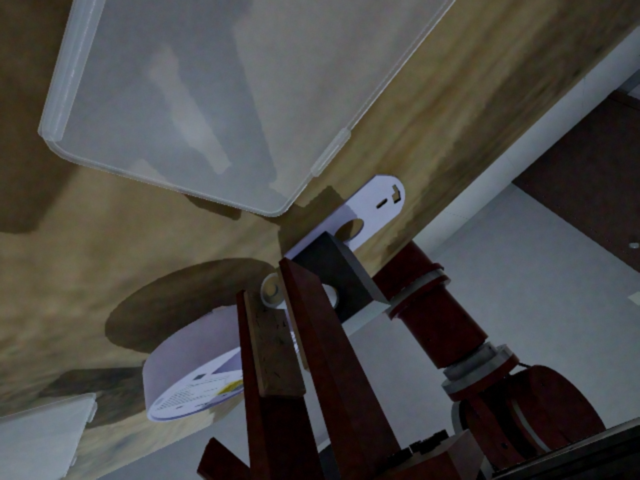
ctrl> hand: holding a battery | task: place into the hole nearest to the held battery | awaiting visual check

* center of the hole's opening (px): [331, 304]
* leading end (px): [328, 298]
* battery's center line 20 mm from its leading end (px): [309, 295]
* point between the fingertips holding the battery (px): [279, 286]
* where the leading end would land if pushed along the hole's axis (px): [331, 299]
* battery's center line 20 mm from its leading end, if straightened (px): [310, 294]
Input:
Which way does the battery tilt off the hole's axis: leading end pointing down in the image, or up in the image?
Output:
up
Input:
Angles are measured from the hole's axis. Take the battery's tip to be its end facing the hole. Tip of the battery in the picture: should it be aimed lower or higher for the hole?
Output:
lower
